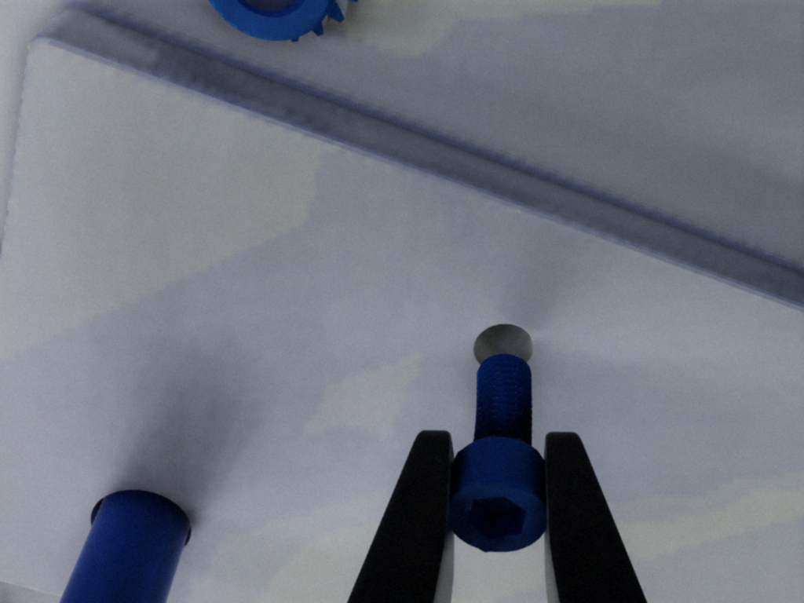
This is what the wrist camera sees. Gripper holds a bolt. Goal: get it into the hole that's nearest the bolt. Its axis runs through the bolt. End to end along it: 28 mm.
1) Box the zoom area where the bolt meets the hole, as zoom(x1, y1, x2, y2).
zoom(410, 250, 660, 500)
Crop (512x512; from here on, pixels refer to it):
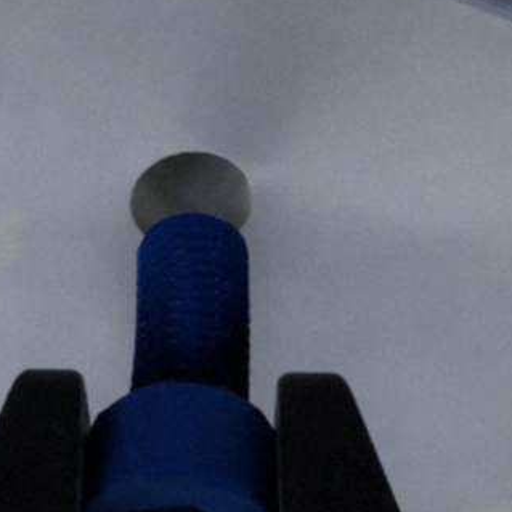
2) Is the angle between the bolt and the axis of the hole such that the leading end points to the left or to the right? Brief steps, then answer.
Leading end at (193, 251)
20 mm back along its center line: (184, 451)
If it were straight, that would be at (215, 447)
The difference has a component of 31.2 px to the left
At about 16.13 px/mm, that's 31.2 / 16.13 = 1.9 mm
Its rear end leans asin(1.9 / 20) = 5° that way, so its leading end points to the right
Answer: right
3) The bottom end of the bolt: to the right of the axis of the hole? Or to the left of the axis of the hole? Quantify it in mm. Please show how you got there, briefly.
Leading end at (193, 251), hole at (191, 202)
Gap along the axis ≈ 6.8 mm
Pushed straight in, it lands at (186, 195)
Its miss has a component of 4.1 px to the left
Scale that way ≈ 13.58 px/mm
Offset = 4.1 / 13.58 = 0.3 mm
Answer: left, 0.3 mm
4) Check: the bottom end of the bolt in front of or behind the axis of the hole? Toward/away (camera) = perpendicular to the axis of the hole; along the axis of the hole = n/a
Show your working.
Leading end at (193, 251), hole at (191, 202)
Gap along the axis ≈ 6.8 mm
Pushed straight in, it lands at (186, 195)
Its miss has a component of 7.6 px toward the viewer
Scale that way ≈ 10.94 px/mm
Offset = 7.6 / 10.94 = 0.7 mm
Answer: in front
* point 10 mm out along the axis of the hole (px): (201, 286)
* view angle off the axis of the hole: 36°
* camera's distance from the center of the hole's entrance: 14.2 cm
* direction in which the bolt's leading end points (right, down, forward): [0.12, -0.56, 0.82]
